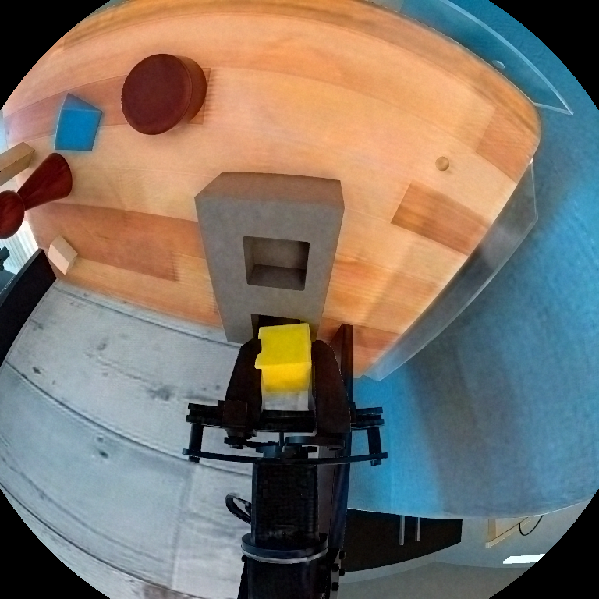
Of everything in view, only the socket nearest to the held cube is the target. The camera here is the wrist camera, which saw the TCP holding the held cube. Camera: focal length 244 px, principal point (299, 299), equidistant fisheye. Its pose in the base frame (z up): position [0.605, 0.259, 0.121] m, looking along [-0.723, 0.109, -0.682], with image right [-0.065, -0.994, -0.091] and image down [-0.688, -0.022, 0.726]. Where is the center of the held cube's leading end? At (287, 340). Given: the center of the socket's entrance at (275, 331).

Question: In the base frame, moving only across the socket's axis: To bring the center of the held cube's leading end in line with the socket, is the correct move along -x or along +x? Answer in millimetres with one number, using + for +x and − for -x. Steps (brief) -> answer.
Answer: Move right ≈ -7.9 mm, along [-0.22, -0.98, 0.00]
Move to the far side ≈ 0.4 mm, along [-0.98, 0.22, 0.00]
x: -7.9 × -0.22 + 0.4 × -0.98 = 1.3 mm
Final answer: 1.3
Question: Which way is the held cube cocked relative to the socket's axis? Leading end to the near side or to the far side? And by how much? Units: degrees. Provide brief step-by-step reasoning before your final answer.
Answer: Leading end at (287, 340)
20 mm back along its center line: (286, 367)
If it were straight, that would be at (282, 369)
The difference has a component of 2.1 px to the near side
At about 0.79 px/mm, that's 2.1 / 0.79 = 2.7 mm
Its tail end leans asin(2.7 / 20) = 8° that way, so its leading end points to the far side
Final answer: far side, 8°
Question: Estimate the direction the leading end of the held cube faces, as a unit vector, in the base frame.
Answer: [-0.11, 0.12, -0.99]
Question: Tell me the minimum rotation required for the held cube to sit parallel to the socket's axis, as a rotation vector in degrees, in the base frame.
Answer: [-7, -6, 0]
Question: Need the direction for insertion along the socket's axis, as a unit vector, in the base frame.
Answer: [0.00, 0.00, -1.00]
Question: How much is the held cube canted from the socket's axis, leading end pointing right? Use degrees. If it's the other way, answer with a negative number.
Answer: -5
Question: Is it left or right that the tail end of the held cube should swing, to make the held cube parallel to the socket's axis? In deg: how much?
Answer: left, 5°
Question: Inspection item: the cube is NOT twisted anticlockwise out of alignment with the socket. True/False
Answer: False
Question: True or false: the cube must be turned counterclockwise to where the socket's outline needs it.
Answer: False
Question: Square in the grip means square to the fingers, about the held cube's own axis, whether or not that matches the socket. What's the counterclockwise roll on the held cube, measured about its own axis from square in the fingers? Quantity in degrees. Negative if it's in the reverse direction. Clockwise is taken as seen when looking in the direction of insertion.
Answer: 9
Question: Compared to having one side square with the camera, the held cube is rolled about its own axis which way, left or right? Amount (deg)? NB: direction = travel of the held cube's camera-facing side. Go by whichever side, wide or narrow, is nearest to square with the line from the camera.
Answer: left, 9°
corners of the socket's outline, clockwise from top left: (250, 313), (300, 319), (297, 346), (254, 341)
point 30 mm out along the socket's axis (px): (267, 374)
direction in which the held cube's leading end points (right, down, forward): [-0.02, -0.64, 0.77]
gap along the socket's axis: 5.5 mm
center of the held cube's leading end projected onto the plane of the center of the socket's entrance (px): (288, 333)
